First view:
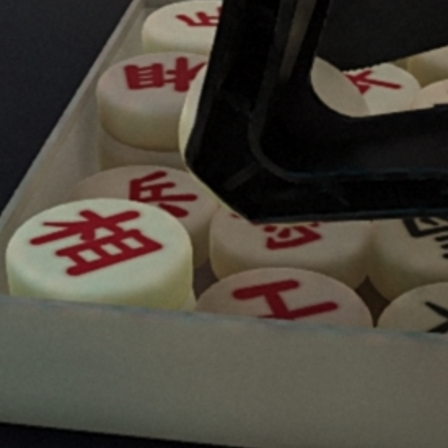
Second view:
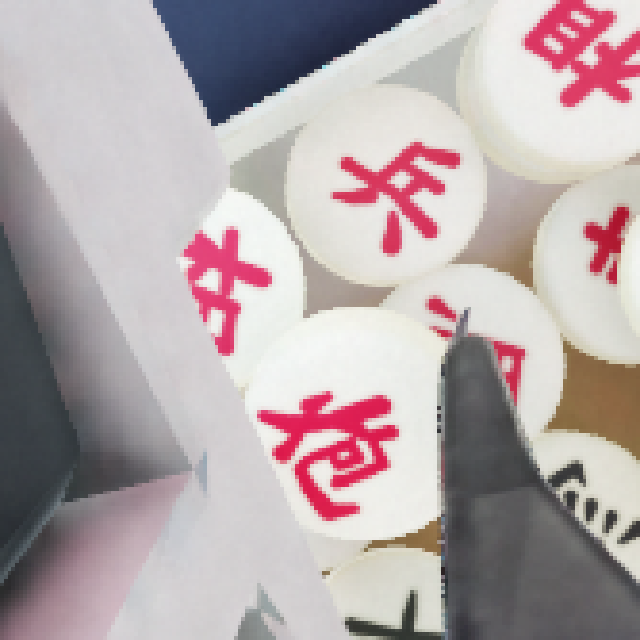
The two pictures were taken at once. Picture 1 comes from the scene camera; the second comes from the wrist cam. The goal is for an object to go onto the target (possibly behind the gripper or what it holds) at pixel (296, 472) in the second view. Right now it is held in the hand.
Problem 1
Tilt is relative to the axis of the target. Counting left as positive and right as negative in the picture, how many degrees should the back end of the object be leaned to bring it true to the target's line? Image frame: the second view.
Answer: -9°

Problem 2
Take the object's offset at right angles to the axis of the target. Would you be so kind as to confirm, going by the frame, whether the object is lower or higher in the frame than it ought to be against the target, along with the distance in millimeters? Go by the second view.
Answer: Higher, 8 mm

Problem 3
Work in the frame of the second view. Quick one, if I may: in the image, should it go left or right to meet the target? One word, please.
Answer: left

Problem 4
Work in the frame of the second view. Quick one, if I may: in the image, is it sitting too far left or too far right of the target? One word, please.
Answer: right

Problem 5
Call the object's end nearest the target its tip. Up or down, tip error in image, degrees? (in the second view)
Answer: Up 25°

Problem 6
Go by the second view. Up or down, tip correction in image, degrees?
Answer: Down 25°
